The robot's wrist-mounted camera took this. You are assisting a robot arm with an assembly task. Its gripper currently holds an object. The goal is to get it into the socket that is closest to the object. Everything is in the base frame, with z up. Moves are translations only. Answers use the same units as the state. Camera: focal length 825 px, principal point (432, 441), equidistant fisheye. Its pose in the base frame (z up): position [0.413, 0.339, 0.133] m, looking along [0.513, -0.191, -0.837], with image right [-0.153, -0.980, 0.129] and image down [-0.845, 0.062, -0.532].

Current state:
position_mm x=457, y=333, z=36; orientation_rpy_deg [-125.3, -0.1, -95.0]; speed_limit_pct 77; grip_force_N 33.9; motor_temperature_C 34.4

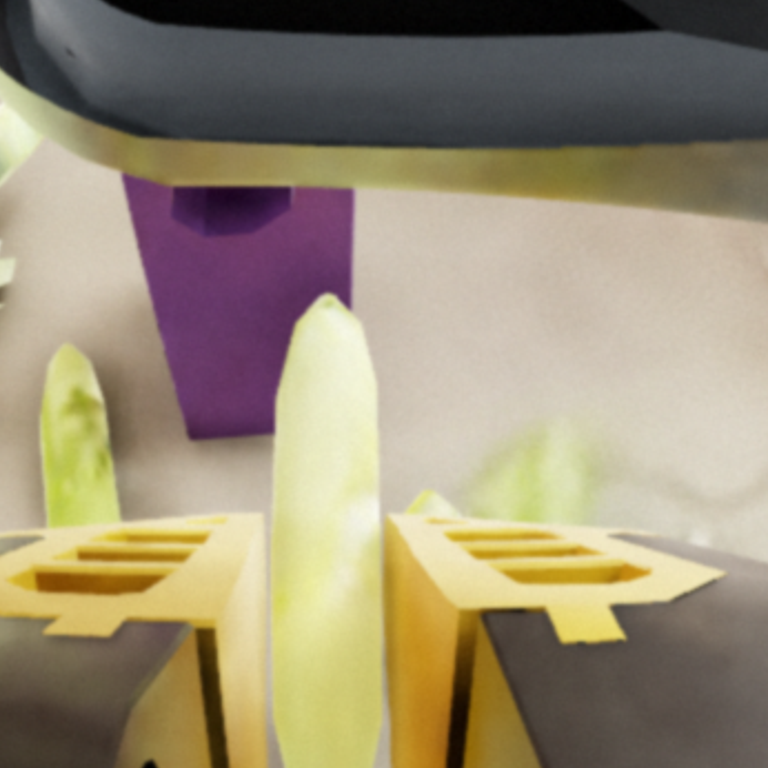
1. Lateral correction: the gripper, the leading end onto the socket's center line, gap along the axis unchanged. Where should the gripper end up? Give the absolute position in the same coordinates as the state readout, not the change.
x=457, y=346, z=49
